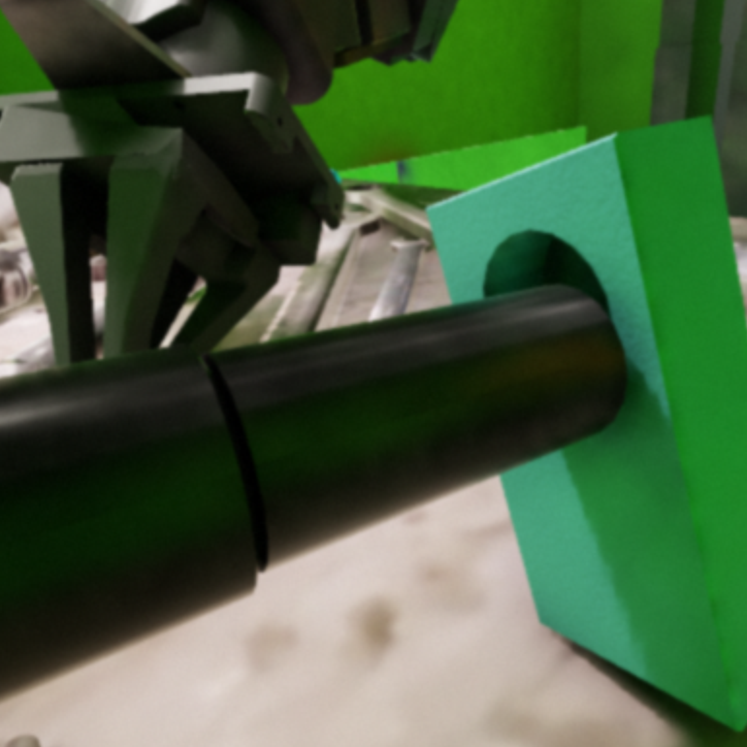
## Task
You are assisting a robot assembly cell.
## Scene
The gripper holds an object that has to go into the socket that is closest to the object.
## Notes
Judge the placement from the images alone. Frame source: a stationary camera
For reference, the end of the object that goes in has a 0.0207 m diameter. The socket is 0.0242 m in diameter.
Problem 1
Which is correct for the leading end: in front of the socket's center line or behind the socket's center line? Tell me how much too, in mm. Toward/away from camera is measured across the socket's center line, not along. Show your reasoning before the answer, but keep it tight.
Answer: Leading end at (566, 360), socket at (541, 315)
Gap along the axis ≈ 2.0 mm
Pushed straight in, it lands at (576, 355)
Its miss has a component of 14.9 px toward the viewer
Scale that way ≈ 5.04 px/mm
Offset = 14.9 / 5.04 = 3.0 mm
Final answer: 3.0 mm in front

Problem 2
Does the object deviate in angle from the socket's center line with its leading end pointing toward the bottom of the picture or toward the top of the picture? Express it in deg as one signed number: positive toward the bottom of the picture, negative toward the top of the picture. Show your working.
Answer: Leading end at (566, 360)
50 mm back along its center line: (169, 480)
If it were straight, that would be at (192, 548)
The difference has a component of 70.8 px toward the top of the picture
At about 11.33 px/mm, that's 70.8 / 11.33 = 6.2 mm
Its tail end leans asin(6.2 / 50) = 7° that way, so its leading end points toward the bottom of the picture
Final answer: 7

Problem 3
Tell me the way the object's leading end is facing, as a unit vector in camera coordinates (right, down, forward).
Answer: [0.82, -0.21, 0.53]

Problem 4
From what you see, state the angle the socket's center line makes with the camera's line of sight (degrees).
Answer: 47
